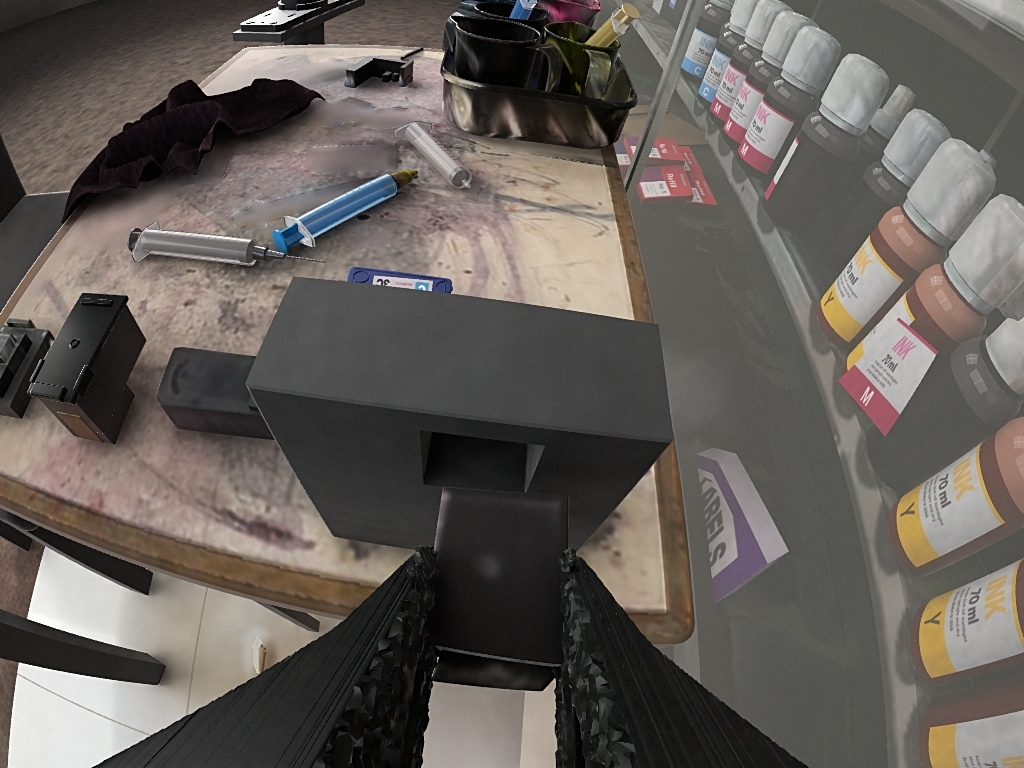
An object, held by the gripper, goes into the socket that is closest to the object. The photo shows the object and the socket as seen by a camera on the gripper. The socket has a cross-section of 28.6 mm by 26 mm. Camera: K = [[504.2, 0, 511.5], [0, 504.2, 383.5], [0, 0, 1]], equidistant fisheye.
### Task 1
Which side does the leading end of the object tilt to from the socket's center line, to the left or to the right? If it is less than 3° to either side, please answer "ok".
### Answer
ok
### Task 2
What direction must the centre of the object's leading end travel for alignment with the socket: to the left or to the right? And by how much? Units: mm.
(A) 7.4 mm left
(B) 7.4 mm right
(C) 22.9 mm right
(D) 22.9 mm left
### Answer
A
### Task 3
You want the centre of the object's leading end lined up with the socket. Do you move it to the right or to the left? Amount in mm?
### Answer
7.4 mm left
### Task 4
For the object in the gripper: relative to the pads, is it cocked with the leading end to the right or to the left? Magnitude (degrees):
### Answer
2.1° right
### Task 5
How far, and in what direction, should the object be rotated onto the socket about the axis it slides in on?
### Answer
7.7 degrees clockwise
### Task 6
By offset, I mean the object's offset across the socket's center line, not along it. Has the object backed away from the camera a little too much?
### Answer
No
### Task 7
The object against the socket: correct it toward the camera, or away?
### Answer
away
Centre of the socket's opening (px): (477, 467)
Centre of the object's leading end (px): (506, 513)
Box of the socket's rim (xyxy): [419, 429, 545, 496]
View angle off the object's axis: 70.7°
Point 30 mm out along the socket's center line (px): (463, 596)
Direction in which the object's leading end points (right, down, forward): [0.08, -0.83, 0.56]
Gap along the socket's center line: 11.0 mm
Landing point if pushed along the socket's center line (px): (510, 469)
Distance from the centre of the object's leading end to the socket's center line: 7.4 mm
